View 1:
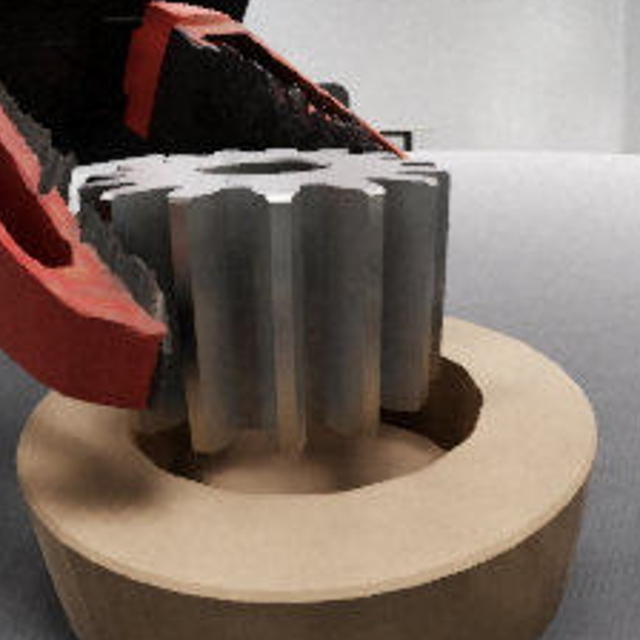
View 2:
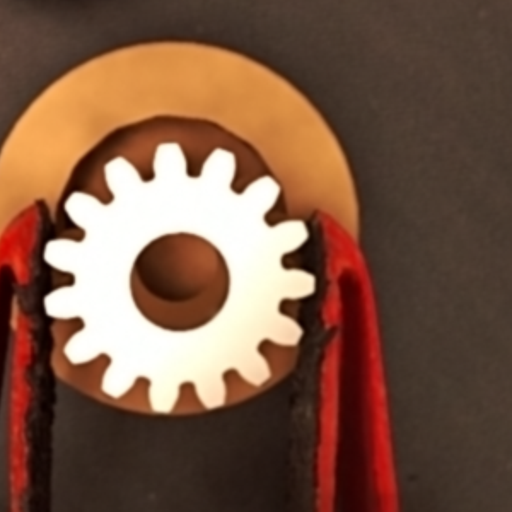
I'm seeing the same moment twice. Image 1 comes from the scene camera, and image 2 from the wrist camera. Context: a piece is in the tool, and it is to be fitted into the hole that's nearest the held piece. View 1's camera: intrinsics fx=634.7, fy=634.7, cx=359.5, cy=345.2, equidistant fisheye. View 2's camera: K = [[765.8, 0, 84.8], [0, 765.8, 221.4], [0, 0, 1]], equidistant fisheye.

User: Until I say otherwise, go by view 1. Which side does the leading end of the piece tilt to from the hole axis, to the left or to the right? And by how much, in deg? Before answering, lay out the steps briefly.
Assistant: Leading end at (270, 366)
20 mm back along its center line: (264, 210)
If it were straight, that would be at (260, 209)
The difference has a component of 4.2 px to the right
At about 8.54 px/mm, that's 4.2 / 8.54 = 0.5 mm
Its rear end leans asin(0.5 / 20) = 1° that way, so its leading end points to the left
Final answer: Left, 1°
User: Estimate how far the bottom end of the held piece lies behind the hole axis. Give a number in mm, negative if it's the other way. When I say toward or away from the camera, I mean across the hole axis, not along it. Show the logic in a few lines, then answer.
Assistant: Leading end at (270, 366), hole at (303, 392)
Gap along the axis ≈ 2.8 mm
Pushed straight in, it lands at (272, 386)
Its miss has a component of 8.6 px away from the viewer
Scale that way ≈ 3.38 px/mm
Offset = 8.6 / 3.38 = 2.5 mm
Final answer: +2.5
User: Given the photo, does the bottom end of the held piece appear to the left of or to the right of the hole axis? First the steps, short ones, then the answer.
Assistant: Leading end at (270, 366), hole at (303, 392)
Gap along the axis ≈ 2.8 mm
Pushed straight in, it lands at (272, 386)
Its miss has a component of 30.2 px to the left
Scale that way ≈ 7.86 px/mm
Offset = 30.2 / 7.86 = 3.8 mm
Final answer: Left
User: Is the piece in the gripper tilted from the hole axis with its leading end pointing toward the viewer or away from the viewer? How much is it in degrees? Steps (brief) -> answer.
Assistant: If it were straight, the piece would be seen about 67° from end-on
It's seen about 65° from end-on
Its rear end leans 67 - 65 = 2° toward the viewer, so its leading end points away from the viewer
Final answer: Away, 2°
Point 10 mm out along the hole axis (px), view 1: (298, 317)
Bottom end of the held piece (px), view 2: (176, 261)
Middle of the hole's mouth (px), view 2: (172, 234)
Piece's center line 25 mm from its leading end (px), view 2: (179, 281)
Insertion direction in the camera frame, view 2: [0.10, -0.11, 0.99]
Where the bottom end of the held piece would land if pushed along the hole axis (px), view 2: (176, 258)
